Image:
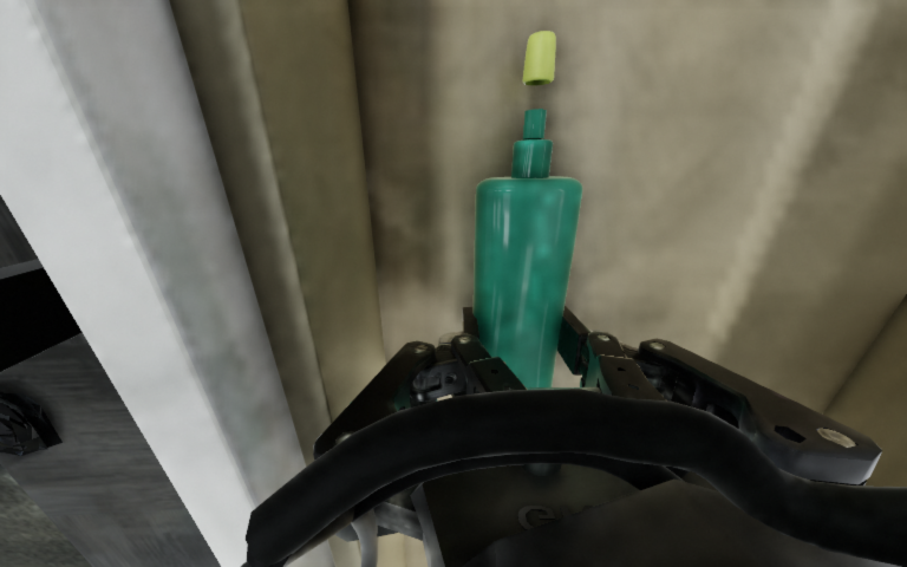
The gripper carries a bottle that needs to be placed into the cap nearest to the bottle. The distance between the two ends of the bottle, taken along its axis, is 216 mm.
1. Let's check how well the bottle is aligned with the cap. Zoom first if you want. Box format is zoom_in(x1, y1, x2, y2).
zoom_in(460, 60, 590, 190)
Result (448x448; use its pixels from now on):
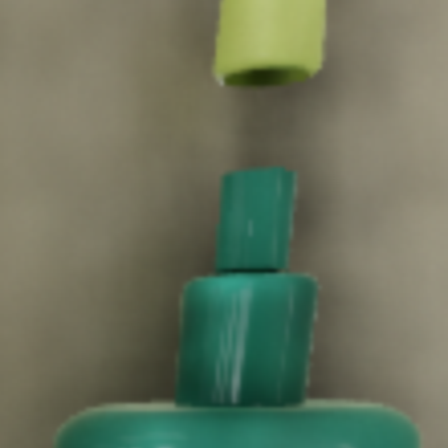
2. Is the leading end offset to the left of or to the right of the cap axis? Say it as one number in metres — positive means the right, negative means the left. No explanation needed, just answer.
+0.0002
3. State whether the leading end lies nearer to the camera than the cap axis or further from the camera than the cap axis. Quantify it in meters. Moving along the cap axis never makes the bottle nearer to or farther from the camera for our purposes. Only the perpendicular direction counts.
Nearer, 0.0017 m
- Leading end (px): [258, 174]
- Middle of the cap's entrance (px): [266, 77]
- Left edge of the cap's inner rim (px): [222, 80]
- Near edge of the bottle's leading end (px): [259, 168]
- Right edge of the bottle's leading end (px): [297, 172]
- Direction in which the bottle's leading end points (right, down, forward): [-0.01, -0.92, -0.39]
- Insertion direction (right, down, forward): [-0.01, -0.91, -0.41]
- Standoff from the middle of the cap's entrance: 0.0098 m
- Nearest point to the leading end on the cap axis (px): [257, 176]
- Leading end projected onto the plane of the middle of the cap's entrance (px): [268, 74]
